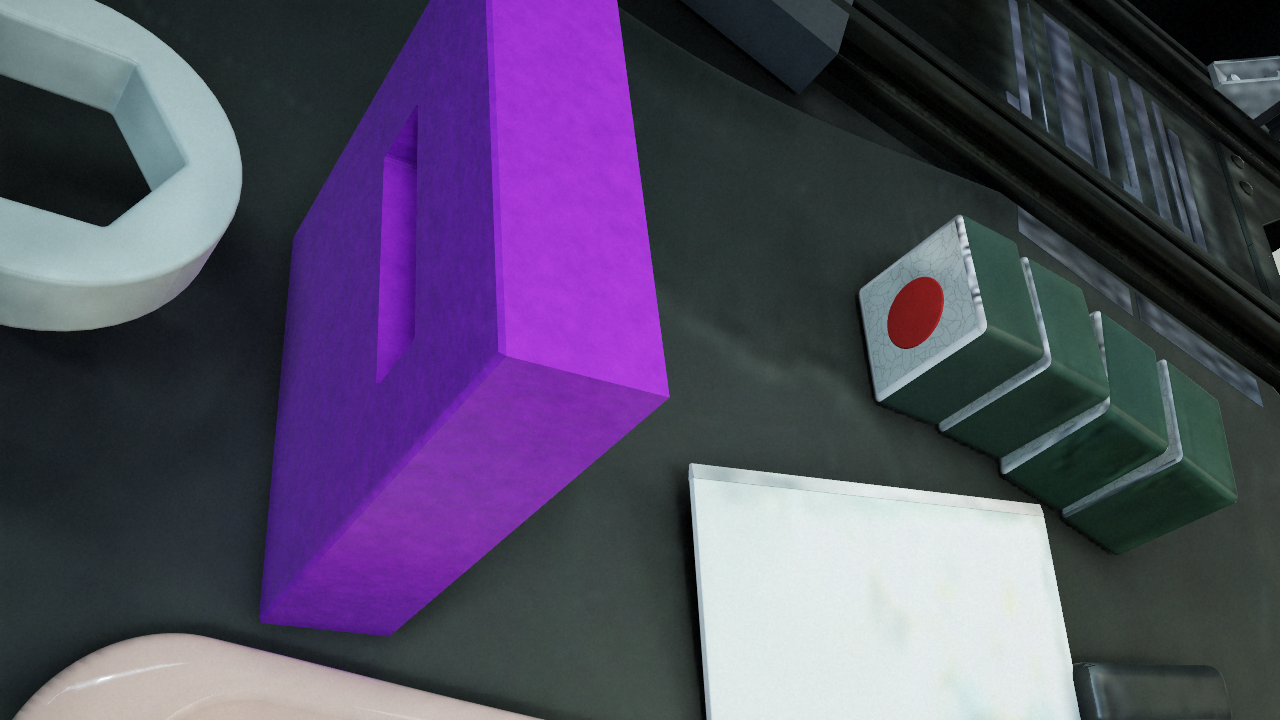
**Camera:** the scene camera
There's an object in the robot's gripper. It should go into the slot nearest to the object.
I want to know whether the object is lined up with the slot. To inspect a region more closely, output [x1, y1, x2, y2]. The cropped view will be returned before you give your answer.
[0, 0, 690, 690]
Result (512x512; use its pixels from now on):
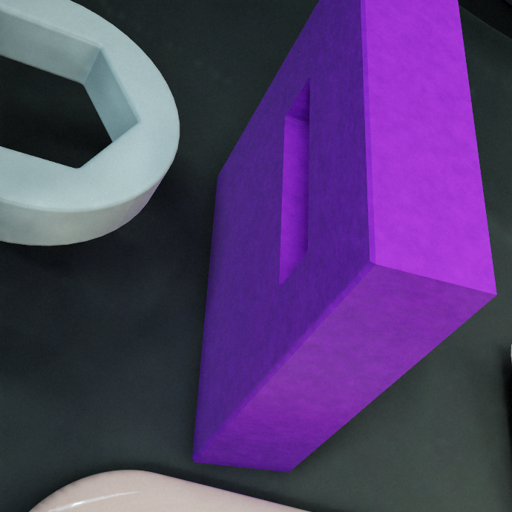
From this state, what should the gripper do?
Tilt the object's tail end 2.6° down in the image and 3.0° away from the camera, pivoting on its leading end. Shift the object 2 mm up in the image and 14 mm away from the camera. Then slide it straight in.
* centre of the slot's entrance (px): [295, 177]
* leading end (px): [169, 156]
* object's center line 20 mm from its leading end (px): [24, 107]
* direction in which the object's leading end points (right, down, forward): [0.80, 0.26, 0.55]
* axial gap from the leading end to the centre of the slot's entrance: 24 mm
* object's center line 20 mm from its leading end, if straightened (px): [22, 113]
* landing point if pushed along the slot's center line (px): [315, 198]
